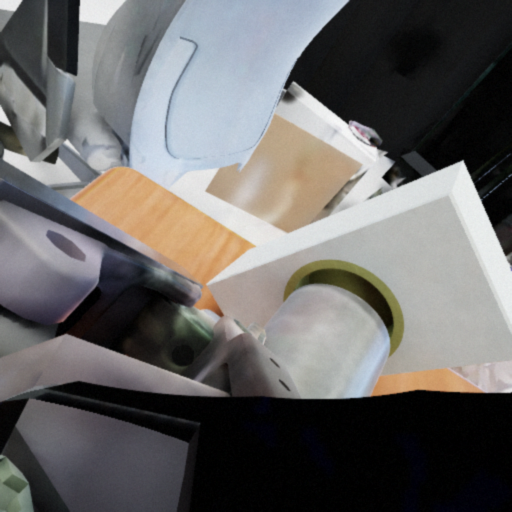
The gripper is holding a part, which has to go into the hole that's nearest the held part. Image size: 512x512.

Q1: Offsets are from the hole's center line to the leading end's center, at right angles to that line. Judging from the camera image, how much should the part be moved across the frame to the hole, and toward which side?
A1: 1 mm toward the left

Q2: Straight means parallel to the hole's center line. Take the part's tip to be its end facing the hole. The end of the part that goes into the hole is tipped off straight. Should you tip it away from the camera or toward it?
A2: away

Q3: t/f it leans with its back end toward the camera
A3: false

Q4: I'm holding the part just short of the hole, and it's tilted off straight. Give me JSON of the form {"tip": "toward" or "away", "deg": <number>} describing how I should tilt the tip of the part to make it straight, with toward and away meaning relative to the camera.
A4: {"tip": "away", "deg": 6}

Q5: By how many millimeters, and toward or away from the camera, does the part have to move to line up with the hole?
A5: 3 mm away from the camera.

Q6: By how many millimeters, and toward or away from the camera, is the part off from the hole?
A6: 3 mm toward the camera.

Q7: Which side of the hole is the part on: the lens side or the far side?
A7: the lens side
